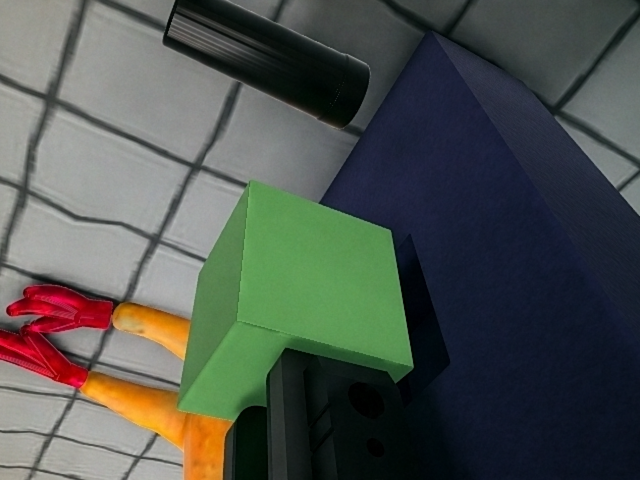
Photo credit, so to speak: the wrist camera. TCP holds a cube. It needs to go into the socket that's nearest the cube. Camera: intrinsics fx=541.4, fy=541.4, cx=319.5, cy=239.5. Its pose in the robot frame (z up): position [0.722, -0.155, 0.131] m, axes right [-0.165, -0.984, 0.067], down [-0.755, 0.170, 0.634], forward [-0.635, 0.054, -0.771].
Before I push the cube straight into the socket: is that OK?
Not yet. Twist the cube 7° counterclockwise, as seen from its back end. Then slide it straight in.

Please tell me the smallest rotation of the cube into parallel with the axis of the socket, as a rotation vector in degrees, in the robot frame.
[-1, 1, -1]

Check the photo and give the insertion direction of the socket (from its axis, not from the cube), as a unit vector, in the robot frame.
[-0.61, -0.79, 0.00]

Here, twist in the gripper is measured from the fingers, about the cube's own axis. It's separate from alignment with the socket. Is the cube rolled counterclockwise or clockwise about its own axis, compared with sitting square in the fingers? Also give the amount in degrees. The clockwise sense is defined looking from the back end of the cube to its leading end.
clockwise, 6°

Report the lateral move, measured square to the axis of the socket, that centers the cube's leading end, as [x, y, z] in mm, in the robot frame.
[0.3, -0.2, 0.7]

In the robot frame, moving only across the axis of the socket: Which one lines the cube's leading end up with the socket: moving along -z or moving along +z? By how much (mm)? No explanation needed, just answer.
+z, 0.7 mm

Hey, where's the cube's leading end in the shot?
(360, 333)

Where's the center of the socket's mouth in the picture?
(382, 341)

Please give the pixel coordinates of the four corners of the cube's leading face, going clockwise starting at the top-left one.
(392, 229), (415, 368), (328, 440), (323, 309)

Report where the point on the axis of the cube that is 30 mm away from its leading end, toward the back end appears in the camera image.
(238, 299)

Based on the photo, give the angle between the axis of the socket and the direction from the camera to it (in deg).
60°

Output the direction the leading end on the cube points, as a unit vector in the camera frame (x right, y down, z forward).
[0.89, 0.30, 0.35]

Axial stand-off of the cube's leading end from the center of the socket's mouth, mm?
5.6 mm

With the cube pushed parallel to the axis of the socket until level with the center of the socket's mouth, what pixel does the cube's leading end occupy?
(381, 339)

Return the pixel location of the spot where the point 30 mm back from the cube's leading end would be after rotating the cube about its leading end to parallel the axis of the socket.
(239, 296)

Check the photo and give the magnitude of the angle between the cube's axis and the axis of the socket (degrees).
1°
